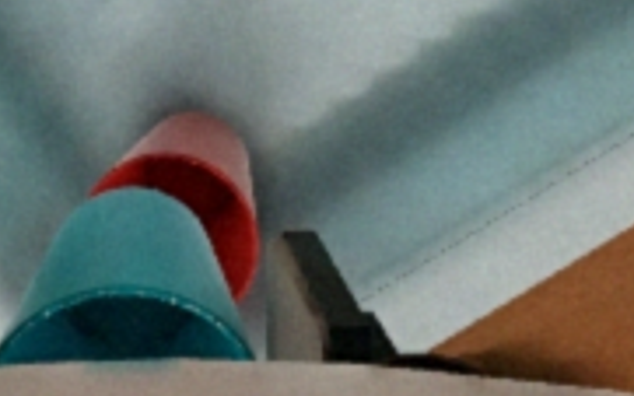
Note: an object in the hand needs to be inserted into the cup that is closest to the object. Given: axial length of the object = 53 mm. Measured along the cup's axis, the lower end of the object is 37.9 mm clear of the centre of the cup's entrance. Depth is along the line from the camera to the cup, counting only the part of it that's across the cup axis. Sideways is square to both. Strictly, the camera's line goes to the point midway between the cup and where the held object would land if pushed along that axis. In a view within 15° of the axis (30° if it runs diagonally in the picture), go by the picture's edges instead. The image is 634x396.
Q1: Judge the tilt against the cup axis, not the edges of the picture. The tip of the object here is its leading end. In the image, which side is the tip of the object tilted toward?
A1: Left
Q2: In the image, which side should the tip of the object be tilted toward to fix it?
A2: Right
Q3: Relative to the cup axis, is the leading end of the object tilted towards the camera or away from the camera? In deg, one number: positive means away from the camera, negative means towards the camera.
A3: +3
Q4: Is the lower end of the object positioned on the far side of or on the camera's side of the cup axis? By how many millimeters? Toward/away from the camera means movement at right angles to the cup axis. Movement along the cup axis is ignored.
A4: Camera's side, 9.7 mm
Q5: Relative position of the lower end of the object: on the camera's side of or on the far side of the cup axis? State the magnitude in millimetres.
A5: Camera's side, 9.7 mm
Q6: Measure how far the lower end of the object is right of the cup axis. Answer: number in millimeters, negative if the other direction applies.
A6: -5.2
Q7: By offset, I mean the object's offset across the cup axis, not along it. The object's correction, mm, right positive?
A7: 5.2 mm
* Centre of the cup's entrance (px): [167, 243]
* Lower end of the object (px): [131, 267]
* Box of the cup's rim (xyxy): [83, 158, 252, 326]
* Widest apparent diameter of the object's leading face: 166 px
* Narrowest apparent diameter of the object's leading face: 161 px
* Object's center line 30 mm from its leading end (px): [126, 349]
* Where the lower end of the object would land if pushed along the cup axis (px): [160, 195]
